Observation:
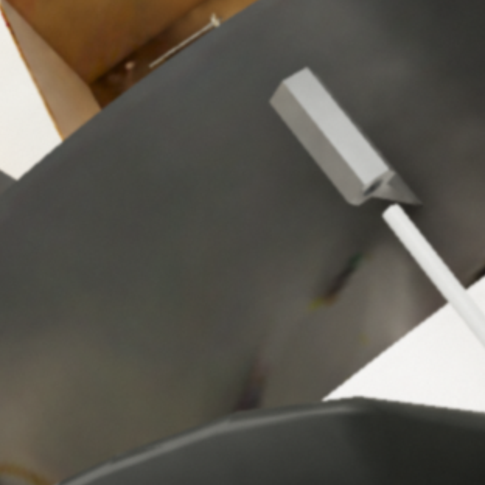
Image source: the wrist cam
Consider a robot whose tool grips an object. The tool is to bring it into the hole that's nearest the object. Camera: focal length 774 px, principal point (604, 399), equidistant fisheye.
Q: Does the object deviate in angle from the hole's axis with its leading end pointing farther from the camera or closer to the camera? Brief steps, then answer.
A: If it were straight, the object would be seen about 78° from end-on
It's seen about 64° from end-on
Its rear end leans 78 - 64 = 14° closer to the camera, so its leading end points farther from the camera
Answer: farther

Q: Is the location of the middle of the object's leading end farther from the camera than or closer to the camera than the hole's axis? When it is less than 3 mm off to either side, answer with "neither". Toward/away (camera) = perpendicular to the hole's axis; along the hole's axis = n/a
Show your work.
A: Leading end at (390, 211), hole at (373, 187)
Gap along the axis ≈ 7.1 mm
Pushed straight in, it lands at (372, 188)
Its miss has a component of 0.3 px closer to the camera
Scale that way ≈ 1.05 px/mm
Offset = 0.3 / 1.05 = 0.3 mm
Answer: neither
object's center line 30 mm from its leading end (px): (467, 309)
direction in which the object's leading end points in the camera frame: [-0.63, -0.77, 0.09]
